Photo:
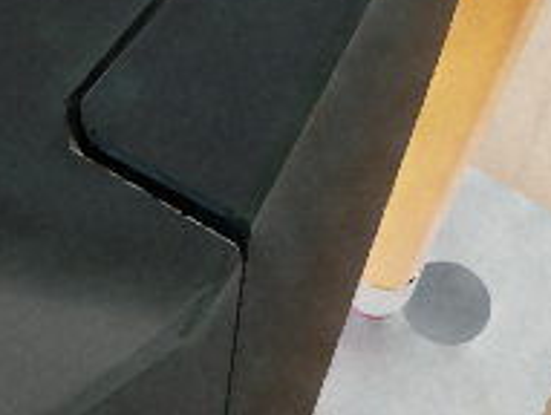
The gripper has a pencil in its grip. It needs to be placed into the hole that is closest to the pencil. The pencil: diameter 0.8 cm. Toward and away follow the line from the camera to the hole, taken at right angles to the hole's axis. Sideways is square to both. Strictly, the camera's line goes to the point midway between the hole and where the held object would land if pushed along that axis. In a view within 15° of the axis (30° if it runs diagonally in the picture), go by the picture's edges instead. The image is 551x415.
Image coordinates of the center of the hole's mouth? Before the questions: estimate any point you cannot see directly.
x=446, y=302
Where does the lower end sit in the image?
x=373, y=293
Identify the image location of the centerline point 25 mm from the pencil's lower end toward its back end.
x=394, y=239
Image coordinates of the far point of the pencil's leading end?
x=385, y=267
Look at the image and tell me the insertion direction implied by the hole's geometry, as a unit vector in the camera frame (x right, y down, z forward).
[-0.21, 0.52, 0.83]
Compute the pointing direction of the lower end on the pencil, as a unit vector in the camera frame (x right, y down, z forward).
[-0.11, 0.31, 0.94]
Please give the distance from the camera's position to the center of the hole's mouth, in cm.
20.1 cm
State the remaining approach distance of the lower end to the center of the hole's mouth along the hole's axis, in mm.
3.3 mm
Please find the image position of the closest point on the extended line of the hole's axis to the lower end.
x=452, y=290
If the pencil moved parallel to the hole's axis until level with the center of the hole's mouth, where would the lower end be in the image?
x=368, y=305
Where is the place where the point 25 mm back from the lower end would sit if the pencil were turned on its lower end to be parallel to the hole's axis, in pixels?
x=417, y=186
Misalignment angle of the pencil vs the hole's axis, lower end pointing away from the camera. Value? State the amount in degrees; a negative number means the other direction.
15
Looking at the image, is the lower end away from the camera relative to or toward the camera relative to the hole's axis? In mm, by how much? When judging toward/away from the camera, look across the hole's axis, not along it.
toward, 4.6 mm
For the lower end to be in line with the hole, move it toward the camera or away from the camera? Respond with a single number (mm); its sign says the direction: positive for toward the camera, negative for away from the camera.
-4.6
